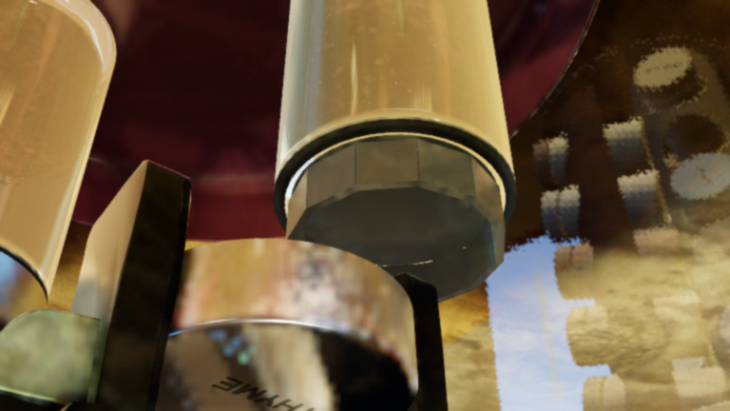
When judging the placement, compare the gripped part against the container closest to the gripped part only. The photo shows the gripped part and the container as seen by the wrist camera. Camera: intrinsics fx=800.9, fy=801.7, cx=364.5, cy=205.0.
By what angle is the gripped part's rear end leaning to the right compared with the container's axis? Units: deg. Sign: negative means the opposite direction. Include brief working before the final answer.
Leading end at [272, 319]
10 mm back along its center line: [268, 379]
If it were straight, that would be at [267, 379]
The difference has a component of 1.6 px to the right
At about 6.88 px/mm, that's 1.6 / 6.88 = 0.2 mm
Its rear end leans asin(0.2 / 10) = 1° that way, so its leading end points to the left
Answer: 1
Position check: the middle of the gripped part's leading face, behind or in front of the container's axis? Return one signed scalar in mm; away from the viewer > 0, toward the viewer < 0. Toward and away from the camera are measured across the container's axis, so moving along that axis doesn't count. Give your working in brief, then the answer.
Leading end at [272, 319], container at [396, 252]
Gap along the axis ≈ 15.7 mm
Pushed straight on, it lands at [278, 237]
Its miss has a component of 12.3 px toward the viewer
Scale that way ≈ 3.5 px/mm
Offset = 12.3 / 3.5 = 3.5 mm
Answer: -3.5
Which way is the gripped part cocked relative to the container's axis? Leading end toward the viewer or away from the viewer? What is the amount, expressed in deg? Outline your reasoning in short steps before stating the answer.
If it were straight, the gripped part would be seen about 60° from end-on
It's seen about 60° from end-on
Its rear end leans 60 - 60 = 0°
Answer: 0 degrees
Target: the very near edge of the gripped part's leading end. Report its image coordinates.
[263, 237]
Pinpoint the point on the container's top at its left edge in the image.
[285, 250]
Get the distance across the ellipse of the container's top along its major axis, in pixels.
220 px
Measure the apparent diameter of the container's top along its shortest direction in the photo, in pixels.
127 px
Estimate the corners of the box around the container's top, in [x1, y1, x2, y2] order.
[285, 180, 505, 309]
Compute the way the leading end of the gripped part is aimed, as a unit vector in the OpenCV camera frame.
[-0.03, -0.79, 0.62]
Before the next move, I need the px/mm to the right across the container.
5.9
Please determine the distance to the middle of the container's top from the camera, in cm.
13.7 cm
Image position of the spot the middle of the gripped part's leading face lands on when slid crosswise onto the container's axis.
[399, 333]
